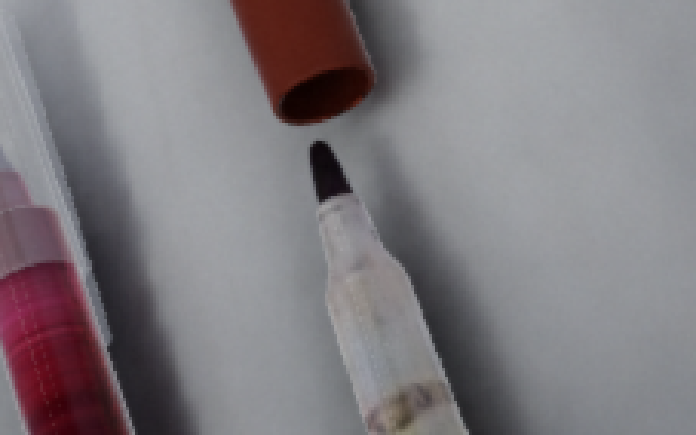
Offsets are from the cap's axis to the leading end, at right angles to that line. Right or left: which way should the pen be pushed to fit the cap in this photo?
It should be pushed to the right.
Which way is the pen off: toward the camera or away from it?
Away from the camera, 1.6 mm.
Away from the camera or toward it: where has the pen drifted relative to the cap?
Away from it
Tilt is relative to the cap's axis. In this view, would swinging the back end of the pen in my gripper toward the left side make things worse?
Yes
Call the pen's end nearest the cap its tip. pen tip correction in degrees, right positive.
-2
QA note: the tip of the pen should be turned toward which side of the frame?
Left
